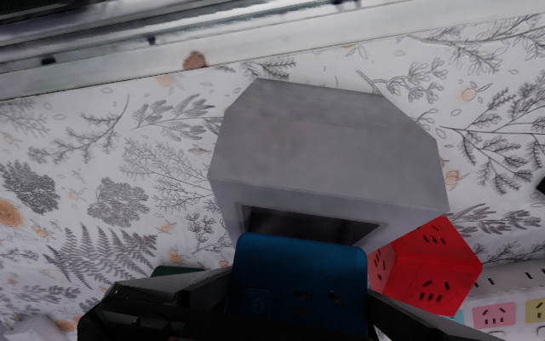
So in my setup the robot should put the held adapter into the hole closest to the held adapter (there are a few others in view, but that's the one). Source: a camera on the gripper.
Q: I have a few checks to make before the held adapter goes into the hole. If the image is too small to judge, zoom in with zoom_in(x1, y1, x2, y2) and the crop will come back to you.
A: zoom_in(180, 101, 420, 341)
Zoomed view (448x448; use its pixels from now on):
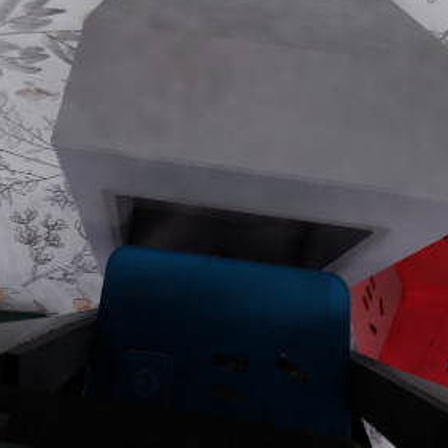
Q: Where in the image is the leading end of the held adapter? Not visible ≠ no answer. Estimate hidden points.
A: x=221, y=268
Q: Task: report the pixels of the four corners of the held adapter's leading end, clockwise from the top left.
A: x=116, y=241, x=345, y=273, x=295, y=288, x=138, y=266
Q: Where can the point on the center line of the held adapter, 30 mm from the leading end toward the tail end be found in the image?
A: x=210, y=379
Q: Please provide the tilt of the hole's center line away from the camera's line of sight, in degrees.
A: 74°
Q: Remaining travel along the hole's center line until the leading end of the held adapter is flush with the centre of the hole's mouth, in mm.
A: 6 mm
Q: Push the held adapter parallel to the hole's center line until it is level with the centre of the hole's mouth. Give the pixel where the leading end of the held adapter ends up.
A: x=223, y=248
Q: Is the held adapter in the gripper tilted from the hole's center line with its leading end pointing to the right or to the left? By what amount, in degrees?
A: right, 1°
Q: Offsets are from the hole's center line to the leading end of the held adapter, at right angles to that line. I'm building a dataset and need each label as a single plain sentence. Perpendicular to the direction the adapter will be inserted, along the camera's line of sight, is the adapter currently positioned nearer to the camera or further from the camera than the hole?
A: It is positioned further from the camera.
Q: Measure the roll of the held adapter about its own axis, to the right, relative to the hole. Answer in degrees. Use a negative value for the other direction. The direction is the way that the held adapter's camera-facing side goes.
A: -3
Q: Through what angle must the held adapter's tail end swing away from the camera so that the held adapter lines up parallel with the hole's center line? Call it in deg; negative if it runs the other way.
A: -8
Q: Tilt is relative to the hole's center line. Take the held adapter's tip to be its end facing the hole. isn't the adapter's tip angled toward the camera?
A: yes
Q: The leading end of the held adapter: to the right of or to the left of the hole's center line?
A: left
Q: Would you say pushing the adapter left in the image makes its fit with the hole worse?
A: Yes
